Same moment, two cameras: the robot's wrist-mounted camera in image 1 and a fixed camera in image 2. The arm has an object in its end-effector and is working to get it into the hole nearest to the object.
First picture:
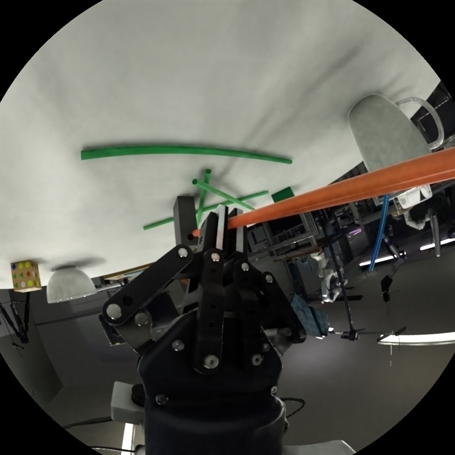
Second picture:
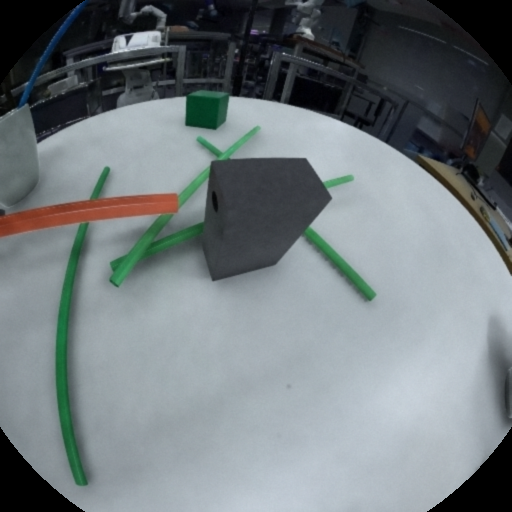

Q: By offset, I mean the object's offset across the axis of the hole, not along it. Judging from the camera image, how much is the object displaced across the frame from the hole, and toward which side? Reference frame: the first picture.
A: 3 mm toward the right
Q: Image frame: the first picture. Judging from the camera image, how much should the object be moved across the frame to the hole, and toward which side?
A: 3 mm toward the left
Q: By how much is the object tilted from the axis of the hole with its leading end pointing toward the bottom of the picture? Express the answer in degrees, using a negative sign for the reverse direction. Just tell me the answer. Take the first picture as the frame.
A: -11.7
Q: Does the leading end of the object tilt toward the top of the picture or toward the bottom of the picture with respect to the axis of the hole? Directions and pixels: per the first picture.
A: Up
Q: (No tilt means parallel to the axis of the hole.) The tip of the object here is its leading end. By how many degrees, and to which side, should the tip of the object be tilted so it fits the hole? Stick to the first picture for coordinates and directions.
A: 1.7° to the right
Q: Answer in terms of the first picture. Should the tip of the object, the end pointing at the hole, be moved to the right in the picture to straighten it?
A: Yes
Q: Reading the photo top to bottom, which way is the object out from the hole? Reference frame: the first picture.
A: Toward the top
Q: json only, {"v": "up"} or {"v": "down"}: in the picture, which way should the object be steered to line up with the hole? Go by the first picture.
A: {"v": "down"}
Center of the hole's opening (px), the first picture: (190, 237)
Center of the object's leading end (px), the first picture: (195, 233)
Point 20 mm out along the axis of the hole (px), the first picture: (194, 232)
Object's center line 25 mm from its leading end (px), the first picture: (201, 231)
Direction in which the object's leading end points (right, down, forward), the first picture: [-0.43, 0.10, 0.90]
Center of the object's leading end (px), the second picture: (176, 203)
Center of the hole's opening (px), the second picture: (214, 201)
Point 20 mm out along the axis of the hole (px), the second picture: (162, 210)
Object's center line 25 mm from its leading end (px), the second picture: (109, 208)
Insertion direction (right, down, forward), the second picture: [0.90, -0.22, 0.37]
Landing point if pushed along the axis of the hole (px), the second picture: (212, 197)
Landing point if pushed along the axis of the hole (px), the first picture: (192, 236)
